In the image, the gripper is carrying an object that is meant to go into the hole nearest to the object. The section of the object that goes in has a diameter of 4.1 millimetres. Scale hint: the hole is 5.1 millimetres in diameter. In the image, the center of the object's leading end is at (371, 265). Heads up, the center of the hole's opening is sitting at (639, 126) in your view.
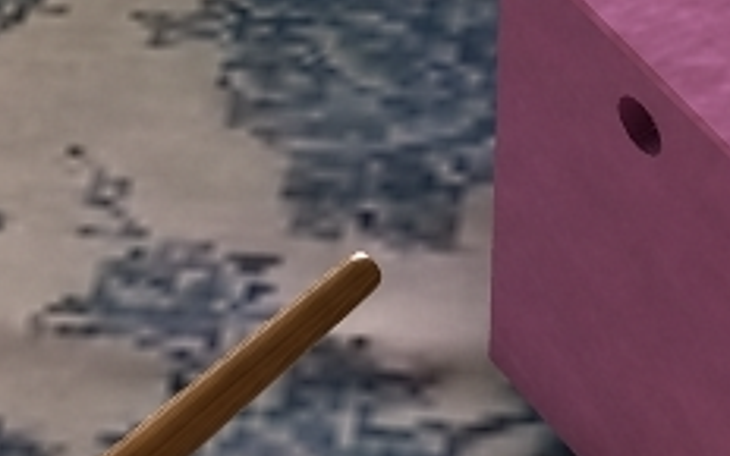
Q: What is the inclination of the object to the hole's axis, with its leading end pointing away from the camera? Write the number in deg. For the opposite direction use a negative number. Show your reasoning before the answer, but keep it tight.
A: Leading end at (371, 265)
10 mm back along its center line: (268, 353)
If it were straight, that would be at (256, 333)
The difference has a component of 1.9 px away from the camera
At about 4.1 px/mm, that's 1.9 / 4.1 = 0.5 mm
Its back end leans asin(0.5 / 10) = 3° that way, so its leading end points toward the camera
=> -3
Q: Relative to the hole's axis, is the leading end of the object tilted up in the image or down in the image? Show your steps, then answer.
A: Leading end at (371, 265)
10 mm back along its center line: (268, 353)
If it were straight, that would be at (256, 333)
The difference has a component of 23.2 px down in the image
At about 14.23 px/mm, that's 23.2 / 14.23 = 1.6 mm
Its back end leans asin(1.6 / 10) = 9° that way, so its leading end points up in the image
=> Up
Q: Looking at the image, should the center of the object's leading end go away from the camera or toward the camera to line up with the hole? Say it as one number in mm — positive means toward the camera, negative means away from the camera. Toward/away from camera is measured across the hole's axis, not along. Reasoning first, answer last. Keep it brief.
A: Leading end at (371, 265), hole at (639, 126)
Gap along the axis ≈ 24.8 mm
Pushed straight in, it lands at (643, 103)
Its miss has a component of 15.4 px toward the camera
Scale that way ≈ 5.71 px/mm
Offset = 15.4 / 5.71 = 2.7 mm
=> -2.7
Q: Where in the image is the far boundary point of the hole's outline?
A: (627, 133)
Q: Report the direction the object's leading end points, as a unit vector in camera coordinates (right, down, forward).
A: [0.74, -0.61, 0.28]
